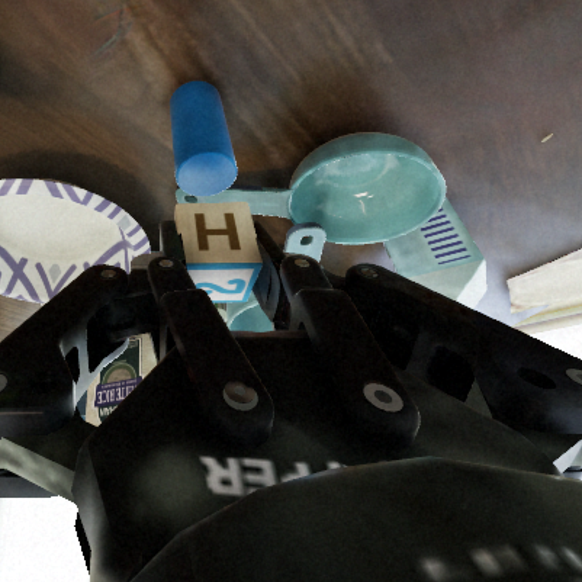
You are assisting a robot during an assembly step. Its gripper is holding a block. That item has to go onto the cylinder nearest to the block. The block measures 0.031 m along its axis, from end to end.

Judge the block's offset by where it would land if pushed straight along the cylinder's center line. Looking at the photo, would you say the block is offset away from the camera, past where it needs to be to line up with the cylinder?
Yes
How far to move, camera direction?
3.3 mm toward the camera.
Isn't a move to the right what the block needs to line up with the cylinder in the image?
Yes
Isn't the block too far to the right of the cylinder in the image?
No
